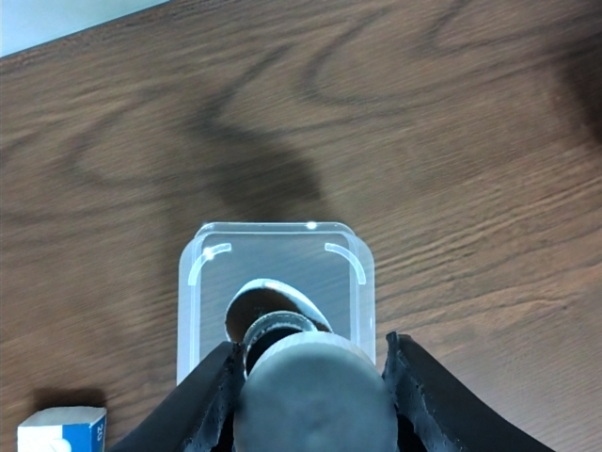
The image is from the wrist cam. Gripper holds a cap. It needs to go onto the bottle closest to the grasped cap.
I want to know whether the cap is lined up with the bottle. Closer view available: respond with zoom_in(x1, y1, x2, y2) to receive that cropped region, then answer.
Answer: zoom_in(210, 212, 450, 452)
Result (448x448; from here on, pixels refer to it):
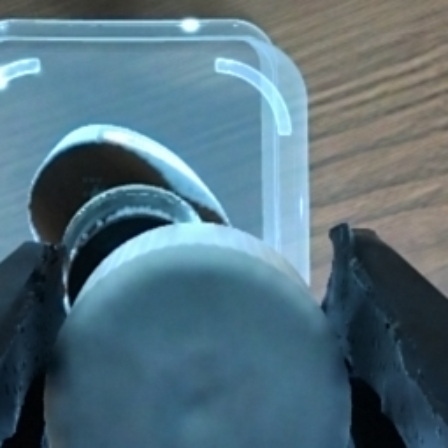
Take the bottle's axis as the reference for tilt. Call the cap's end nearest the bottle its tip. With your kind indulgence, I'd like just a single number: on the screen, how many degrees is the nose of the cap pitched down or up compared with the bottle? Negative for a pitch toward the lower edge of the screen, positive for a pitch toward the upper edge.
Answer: -4°
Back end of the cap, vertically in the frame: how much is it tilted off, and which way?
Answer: 4°, up
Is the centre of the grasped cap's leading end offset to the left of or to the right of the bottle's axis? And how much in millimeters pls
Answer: Right, 5 mm
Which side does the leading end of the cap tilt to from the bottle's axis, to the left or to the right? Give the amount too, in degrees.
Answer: Right, 5°
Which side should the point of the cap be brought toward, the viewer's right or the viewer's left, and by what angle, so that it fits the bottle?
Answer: The viewer's left, 5°
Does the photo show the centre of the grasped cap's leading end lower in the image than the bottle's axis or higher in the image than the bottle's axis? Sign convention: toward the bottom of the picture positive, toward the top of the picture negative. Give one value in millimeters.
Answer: -5
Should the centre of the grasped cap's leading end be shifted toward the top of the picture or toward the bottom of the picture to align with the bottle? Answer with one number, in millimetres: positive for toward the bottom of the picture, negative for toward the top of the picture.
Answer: 5
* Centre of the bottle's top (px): (138,288)
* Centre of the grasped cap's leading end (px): (196,358)
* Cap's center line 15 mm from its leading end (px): (196,404)
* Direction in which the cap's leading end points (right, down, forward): [0.03, 0.11, 0.99]
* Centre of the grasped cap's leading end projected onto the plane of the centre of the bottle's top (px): (170,259)
